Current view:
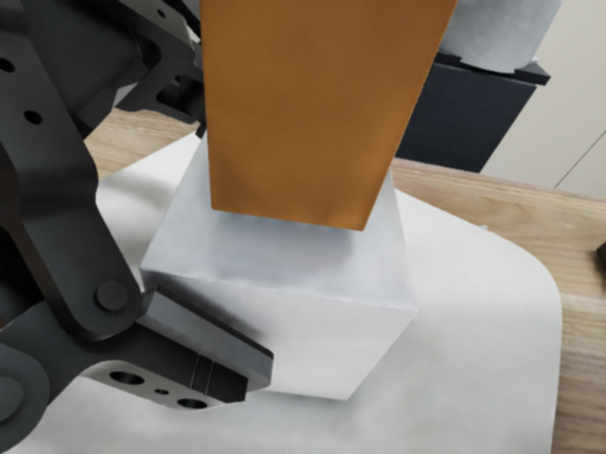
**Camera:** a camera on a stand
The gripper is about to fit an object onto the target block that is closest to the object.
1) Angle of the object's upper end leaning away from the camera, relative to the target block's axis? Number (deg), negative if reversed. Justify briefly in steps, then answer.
Lower end at [296, 157]
30 mm back along its center line: [313, 51]
If it were straight, that would be at [316, 51]
The difference has a component of 0.8 px towards the camera
At about 1.51 px/mm, that's 0.8 / 1.51 = 0.5 mm
Its upper end leans asin(0.5 / 30) = 1° that way, so its lower end points away from the camera
Final answer: -1

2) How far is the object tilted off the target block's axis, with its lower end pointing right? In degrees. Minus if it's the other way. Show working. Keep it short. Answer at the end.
Lower end at [296, 157]
30 mm back along its center line: [313, 51]
If it were straight, that would be at [316, 51]
The difference has a component of 3.3 px left
At about 4.29 px/mm, that's 3.3 / 4.29 = 0.8 mm
Its upper end leans asin(0.8 / 30) = 2° that way, so its lower end points right
Final answer: 2

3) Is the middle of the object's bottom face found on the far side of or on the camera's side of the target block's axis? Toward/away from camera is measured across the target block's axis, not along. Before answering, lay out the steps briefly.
Lower end at [296, 157], target block at [294, 197]
Gap along the axis ≈ 7.5 mm
Pushed straight on, it lands at [292, 177]
Its miss has a component of 19.7 px away from the camera
Scale that way ≈ 2.1 px/mm
Offset = 19.7 / 2.1 = 9.4 mm
Final answer: far side

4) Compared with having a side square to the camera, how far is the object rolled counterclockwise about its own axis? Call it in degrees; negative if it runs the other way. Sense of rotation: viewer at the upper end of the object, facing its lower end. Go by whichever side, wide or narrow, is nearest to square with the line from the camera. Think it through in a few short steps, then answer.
Across its lower end, its midline runs from [232, 147] to [358, 167]
Square to the camera, that would run from [233, 146] to [358, 167]
So it's rolled about 1° counterclockwise
Final answer: 1
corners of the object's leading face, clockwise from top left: [248, 103], [354, 121], [364, 233], [210, 210]
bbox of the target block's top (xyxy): [134, 121, 422, 311]
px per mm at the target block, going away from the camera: 2.2
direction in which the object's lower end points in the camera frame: [-0.15, 0.68, 0.72]
